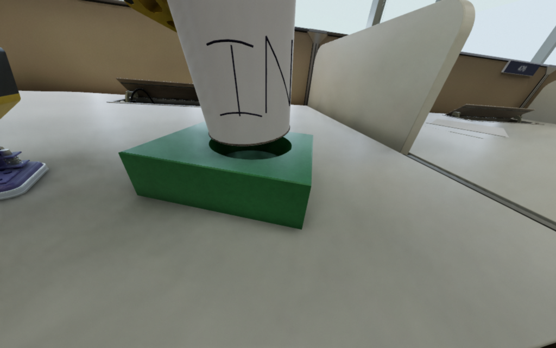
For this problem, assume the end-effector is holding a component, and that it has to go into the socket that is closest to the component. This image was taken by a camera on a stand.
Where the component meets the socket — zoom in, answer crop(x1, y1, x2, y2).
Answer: crop(120, 0, 400, 280)
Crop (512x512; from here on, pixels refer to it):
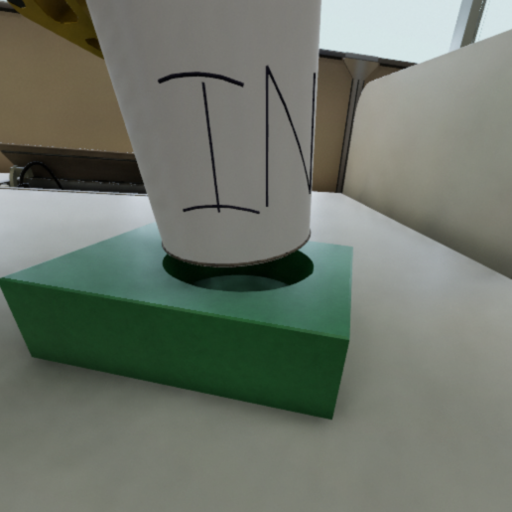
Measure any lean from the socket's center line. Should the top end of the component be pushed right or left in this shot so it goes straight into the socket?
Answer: Right.
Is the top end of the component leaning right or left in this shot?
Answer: Left.
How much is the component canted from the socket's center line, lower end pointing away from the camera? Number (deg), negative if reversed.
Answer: 5.3
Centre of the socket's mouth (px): [241, 259]
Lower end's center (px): [238, 236]
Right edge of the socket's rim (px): [313, 261]
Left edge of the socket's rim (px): [163, 257]
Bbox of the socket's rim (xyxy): [162, 238, 313, 291]
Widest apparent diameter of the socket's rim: 151 px
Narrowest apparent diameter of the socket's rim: 53 px
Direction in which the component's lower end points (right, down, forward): [0.02, 0.80, 0.60]
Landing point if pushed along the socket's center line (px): [238, 259]
